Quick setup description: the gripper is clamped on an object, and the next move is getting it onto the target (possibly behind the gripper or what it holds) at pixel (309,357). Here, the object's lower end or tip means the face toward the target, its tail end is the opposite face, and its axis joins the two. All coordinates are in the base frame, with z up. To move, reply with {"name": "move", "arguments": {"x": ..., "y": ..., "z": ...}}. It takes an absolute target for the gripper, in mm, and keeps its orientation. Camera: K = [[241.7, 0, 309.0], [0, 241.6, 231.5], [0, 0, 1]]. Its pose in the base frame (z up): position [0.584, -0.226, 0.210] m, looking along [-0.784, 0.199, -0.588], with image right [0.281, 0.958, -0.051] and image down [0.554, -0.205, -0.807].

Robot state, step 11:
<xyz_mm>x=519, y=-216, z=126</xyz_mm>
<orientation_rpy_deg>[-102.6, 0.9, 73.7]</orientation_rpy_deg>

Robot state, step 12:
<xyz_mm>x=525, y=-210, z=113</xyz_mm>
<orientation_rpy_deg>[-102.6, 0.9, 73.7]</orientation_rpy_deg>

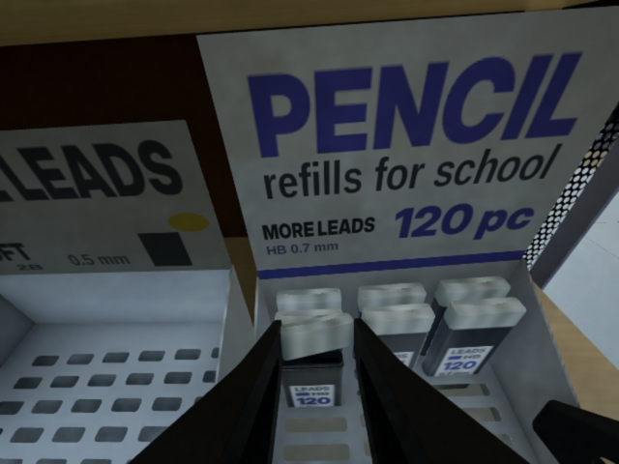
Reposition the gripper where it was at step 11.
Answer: {"name": "move", "arguments": {"x": 519, "y": -216, "z": 126}}
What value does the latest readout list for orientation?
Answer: [-102.6, 0.9, 73.7]
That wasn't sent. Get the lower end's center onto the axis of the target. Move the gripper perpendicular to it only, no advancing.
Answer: {"name": "move", "arguments": {"x": 522, "y": -214, "z": 113}}
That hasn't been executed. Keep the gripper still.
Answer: {"name": "move", "arguments": {"x": 525, "y": -210, "z": 113}}
